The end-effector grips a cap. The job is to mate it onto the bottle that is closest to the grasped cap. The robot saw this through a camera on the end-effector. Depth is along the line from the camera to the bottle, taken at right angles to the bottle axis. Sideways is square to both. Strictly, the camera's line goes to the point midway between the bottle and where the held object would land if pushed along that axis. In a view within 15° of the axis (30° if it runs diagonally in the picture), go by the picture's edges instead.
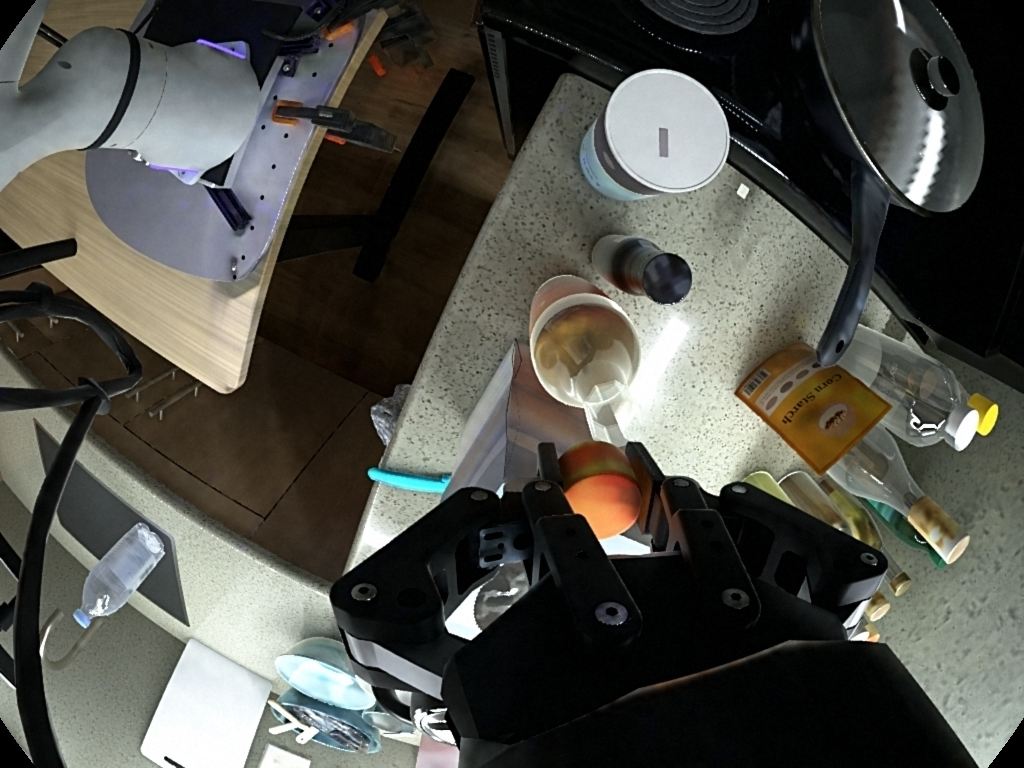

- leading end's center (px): (591, 473)
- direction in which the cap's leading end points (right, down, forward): [0.02, -0.38, 0.92]
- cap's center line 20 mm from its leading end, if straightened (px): (598, 504)
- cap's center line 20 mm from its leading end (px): (599, 504)
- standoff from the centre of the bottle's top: 23.0 mm
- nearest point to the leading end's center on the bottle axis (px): (629, 450)
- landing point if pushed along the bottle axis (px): (584, 444)
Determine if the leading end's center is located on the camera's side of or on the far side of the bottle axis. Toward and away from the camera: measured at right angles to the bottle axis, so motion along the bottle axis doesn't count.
far side
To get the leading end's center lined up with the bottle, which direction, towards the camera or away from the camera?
towards
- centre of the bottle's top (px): (617, 423)
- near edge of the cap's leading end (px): (580, 441)
